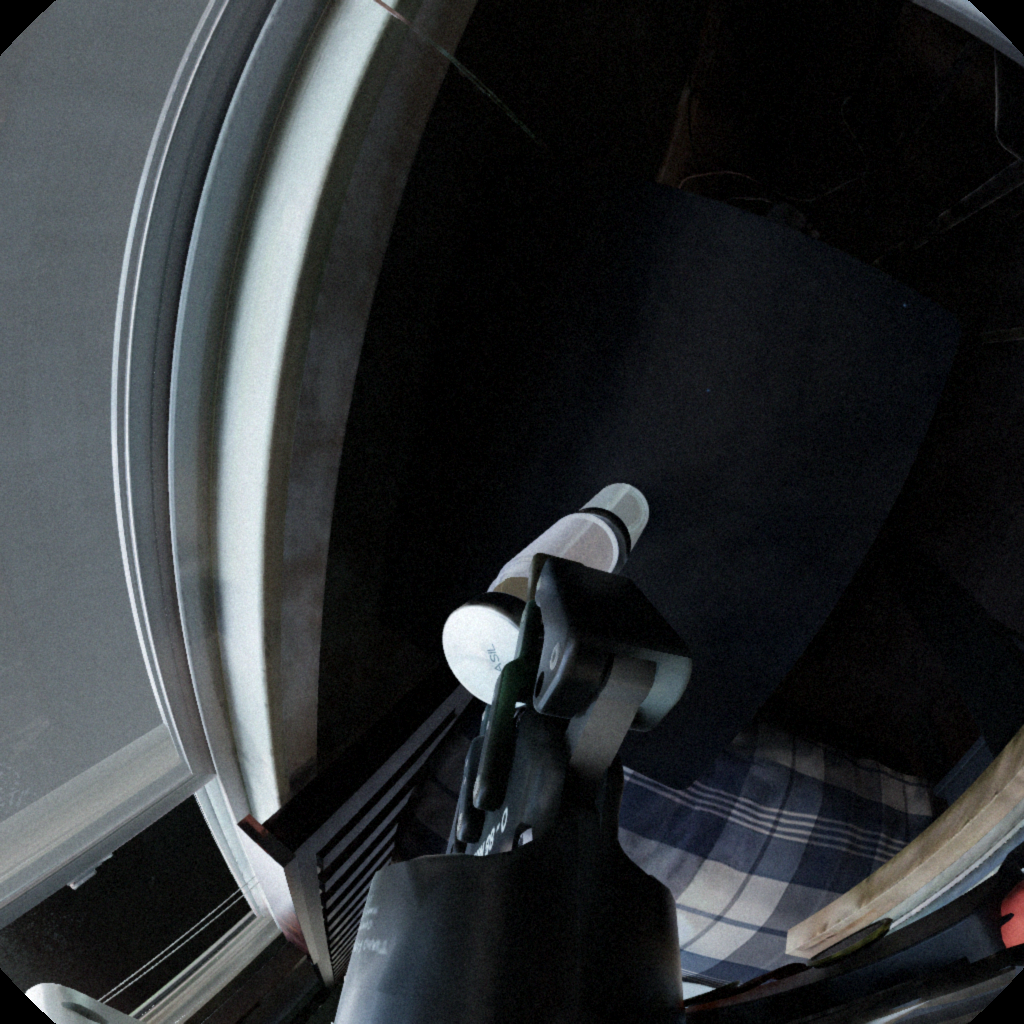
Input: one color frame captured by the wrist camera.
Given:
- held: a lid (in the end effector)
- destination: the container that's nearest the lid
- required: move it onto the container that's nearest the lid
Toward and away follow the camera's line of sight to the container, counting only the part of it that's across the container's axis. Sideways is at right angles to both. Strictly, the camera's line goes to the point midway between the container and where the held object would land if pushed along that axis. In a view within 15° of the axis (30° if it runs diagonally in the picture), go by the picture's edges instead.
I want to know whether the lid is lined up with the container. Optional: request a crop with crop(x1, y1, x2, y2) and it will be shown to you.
crop(440, 540, 630, 730)
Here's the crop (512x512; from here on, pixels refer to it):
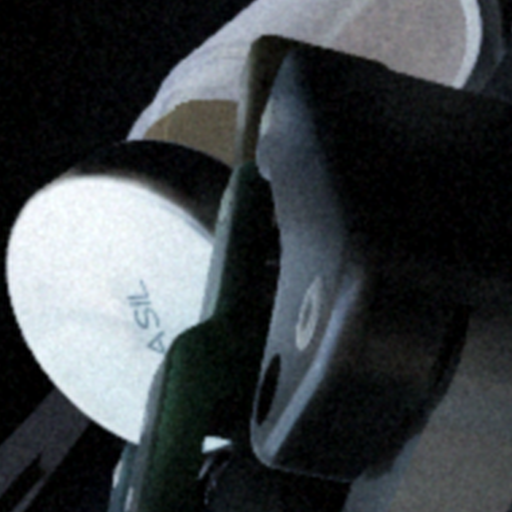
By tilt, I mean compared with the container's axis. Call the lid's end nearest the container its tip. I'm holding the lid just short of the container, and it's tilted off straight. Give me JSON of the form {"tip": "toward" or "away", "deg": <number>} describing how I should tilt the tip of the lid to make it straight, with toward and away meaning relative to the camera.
{"tip": "away", "deg": 4.0}
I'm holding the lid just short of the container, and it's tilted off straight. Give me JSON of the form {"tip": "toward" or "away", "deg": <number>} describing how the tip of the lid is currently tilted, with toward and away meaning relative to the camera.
{"tip": "toward", "deg": 4.0}
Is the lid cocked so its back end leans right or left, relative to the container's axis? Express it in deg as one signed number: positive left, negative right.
5.0
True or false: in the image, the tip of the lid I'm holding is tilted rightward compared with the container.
True
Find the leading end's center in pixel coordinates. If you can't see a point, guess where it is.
(184, 278)
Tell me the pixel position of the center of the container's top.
(229, 197)
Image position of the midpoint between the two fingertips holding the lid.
(272, 172)
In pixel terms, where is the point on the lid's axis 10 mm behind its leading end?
(146, 312)
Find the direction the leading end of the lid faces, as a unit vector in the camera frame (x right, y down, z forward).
[0.52, -0.26, 0.82]
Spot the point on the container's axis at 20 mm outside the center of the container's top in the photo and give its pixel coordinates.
(174, 258)
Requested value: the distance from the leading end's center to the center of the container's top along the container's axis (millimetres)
24.0 mm
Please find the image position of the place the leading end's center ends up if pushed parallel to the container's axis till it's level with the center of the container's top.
(249, 203)
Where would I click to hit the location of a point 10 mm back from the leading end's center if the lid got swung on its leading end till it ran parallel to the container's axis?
(153, 314)
